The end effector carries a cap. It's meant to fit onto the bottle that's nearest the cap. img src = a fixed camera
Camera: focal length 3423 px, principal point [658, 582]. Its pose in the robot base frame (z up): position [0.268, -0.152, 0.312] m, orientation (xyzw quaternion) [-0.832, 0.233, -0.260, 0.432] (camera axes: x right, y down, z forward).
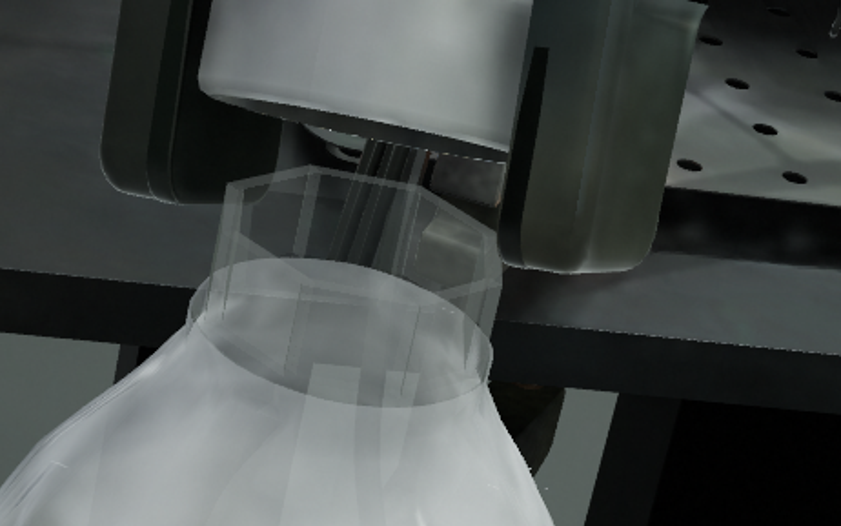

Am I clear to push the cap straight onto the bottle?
No. Swing the cap's back end 26° toward the viewer, pivoting on its leading end. Then guide it straight on.
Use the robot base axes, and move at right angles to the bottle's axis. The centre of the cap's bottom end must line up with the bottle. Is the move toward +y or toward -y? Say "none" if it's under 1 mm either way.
none
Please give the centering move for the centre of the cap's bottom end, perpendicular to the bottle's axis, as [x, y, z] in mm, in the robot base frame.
[0.3, -0.3, 0.0]
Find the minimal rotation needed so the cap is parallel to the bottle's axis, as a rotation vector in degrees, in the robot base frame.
[21, -16, 0]
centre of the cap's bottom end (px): [379, 131]
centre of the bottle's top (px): [363, 233]
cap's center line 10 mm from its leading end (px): [404, 6]
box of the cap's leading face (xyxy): [194, 91, 562, 170]
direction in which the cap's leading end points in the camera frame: [-0.20, 0.98, 0.06]
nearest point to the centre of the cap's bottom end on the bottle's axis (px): [384, 132]
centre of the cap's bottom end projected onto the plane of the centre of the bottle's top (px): [358, 232]
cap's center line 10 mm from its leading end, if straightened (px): [404, 15]
